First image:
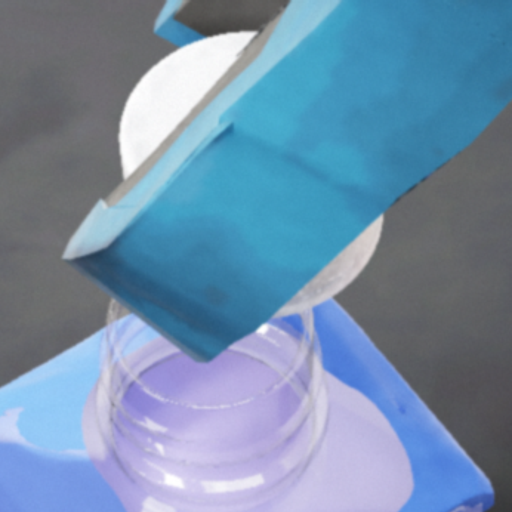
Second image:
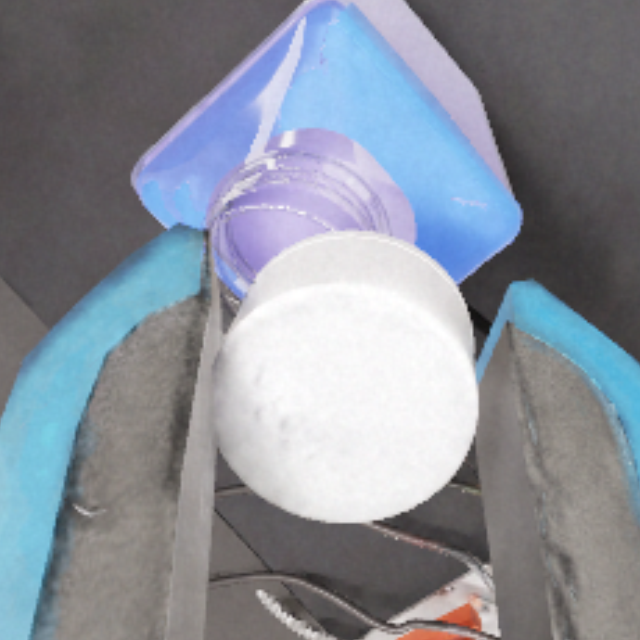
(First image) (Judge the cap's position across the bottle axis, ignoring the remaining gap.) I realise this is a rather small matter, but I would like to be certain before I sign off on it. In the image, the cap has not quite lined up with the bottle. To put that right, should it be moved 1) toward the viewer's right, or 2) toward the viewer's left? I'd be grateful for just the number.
2

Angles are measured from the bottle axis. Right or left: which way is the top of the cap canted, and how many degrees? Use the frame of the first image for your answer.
Left, 7 degrees

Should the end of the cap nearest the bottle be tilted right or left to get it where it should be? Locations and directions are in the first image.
left

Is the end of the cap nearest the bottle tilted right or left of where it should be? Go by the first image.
right

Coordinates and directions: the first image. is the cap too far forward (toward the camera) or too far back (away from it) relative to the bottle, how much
too far back, 14.3 mm

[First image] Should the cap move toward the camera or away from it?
toward

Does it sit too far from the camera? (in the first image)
Yes.
